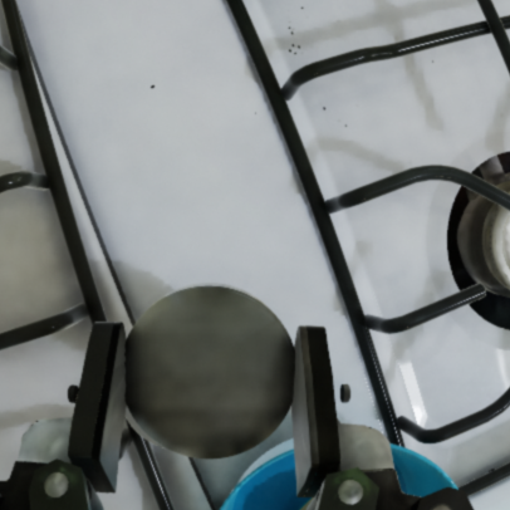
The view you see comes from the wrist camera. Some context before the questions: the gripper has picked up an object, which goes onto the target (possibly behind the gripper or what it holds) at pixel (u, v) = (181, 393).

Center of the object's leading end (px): [209, 364]
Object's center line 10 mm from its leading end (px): [208, 373]
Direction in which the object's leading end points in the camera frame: [-0.01, -0.09, 1.00]
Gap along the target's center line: 14 mm
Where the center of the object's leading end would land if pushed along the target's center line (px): [209, 354]
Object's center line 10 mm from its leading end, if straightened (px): [209, 373]
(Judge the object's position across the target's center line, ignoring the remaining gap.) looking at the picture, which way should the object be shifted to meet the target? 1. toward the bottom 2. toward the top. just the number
1
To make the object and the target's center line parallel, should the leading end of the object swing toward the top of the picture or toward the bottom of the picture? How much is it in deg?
Up, 1°
